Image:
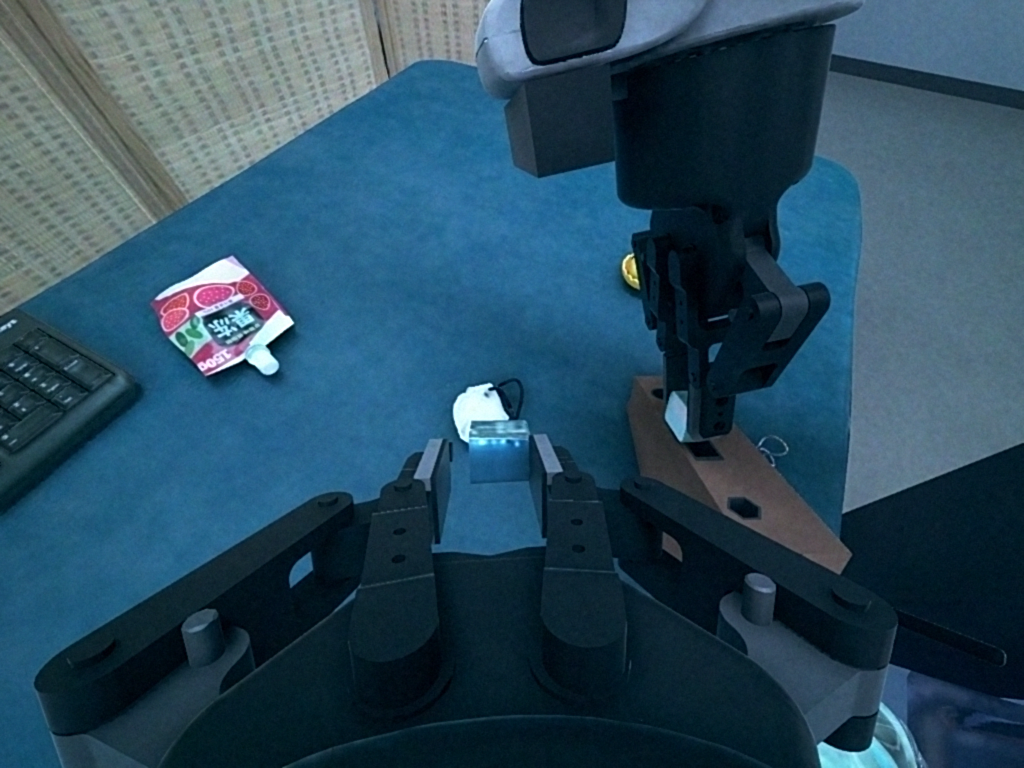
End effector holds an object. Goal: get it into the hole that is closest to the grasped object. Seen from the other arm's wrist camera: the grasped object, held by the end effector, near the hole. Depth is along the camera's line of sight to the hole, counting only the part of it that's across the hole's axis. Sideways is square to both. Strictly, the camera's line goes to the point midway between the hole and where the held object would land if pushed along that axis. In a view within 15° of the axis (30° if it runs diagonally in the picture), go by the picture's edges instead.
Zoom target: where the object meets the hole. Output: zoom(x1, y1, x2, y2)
zoom(600, 340, 740, 480)
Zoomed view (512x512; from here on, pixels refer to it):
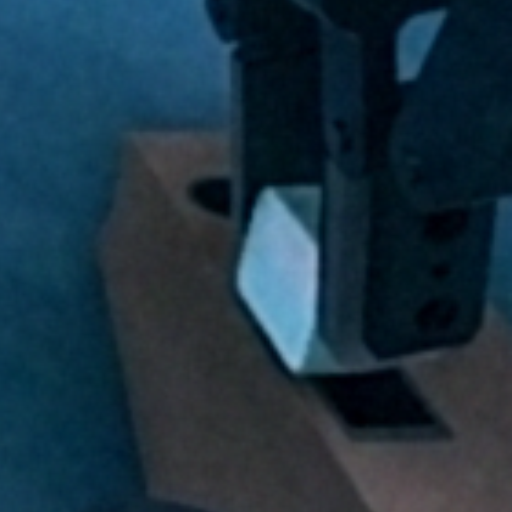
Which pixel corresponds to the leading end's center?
[292, 328]
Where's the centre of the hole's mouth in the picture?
[350, 365]
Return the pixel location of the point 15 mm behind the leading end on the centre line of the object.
[312, 253]
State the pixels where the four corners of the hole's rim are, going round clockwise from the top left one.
[271, 311], [351, 310], [437, 425], [349, 427]
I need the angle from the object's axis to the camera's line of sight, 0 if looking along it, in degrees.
55.7
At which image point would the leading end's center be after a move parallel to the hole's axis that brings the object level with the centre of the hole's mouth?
[288, 345]
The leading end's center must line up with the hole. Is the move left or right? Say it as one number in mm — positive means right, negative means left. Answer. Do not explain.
9.8
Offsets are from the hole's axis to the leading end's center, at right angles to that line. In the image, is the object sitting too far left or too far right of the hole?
Left
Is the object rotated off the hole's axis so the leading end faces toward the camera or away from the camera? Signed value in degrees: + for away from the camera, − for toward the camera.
1.8
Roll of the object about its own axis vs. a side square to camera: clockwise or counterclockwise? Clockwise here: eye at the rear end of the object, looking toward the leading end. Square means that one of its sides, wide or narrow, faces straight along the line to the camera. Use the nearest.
counterclockwise
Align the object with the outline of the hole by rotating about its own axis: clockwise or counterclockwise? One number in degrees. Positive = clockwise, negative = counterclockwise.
1.1
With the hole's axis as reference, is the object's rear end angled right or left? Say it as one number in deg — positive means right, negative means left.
0.4
